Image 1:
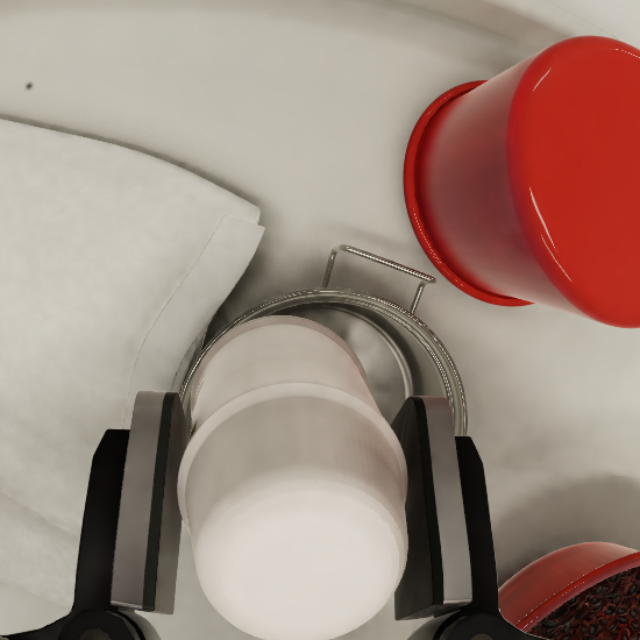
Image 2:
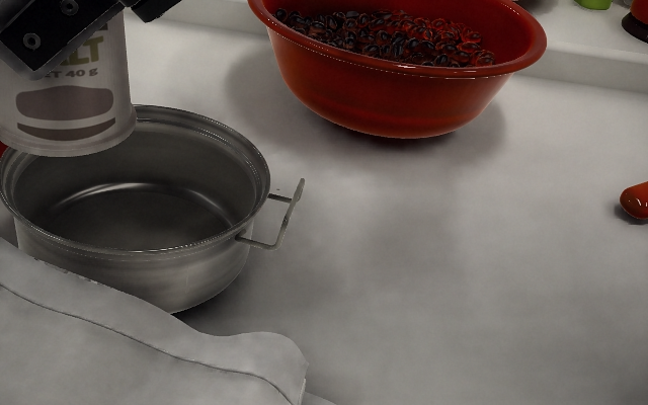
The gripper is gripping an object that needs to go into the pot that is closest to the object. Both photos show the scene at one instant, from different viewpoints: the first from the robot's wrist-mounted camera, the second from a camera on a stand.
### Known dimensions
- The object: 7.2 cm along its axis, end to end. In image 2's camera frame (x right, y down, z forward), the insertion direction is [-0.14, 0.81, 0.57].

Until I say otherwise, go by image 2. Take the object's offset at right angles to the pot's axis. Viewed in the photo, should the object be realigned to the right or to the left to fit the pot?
Right
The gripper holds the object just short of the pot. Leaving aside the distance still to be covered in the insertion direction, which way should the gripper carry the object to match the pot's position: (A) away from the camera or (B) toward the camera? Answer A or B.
A
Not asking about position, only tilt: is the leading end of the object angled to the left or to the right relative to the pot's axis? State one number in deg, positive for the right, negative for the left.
1
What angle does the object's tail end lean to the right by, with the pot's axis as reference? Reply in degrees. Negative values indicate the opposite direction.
-1
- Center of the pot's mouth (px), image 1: [326, 442]
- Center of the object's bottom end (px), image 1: [280, 404]
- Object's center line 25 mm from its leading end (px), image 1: [286, 441]
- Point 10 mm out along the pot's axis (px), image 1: [330, 454]
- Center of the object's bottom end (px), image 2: [65, 120]
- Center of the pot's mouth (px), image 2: [138, 168]
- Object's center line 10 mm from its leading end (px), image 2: [63, 93]
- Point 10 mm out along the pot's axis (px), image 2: [138, 145]
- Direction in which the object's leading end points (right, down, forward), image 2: [-0.13, 0.81, 0.57]
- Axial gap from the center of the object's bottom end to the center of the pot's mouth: 28.0 mm
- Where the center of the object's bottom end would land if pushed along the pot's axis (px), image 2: [69, 190]
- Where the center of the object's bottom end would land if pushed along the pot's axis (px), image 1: [276, 375]
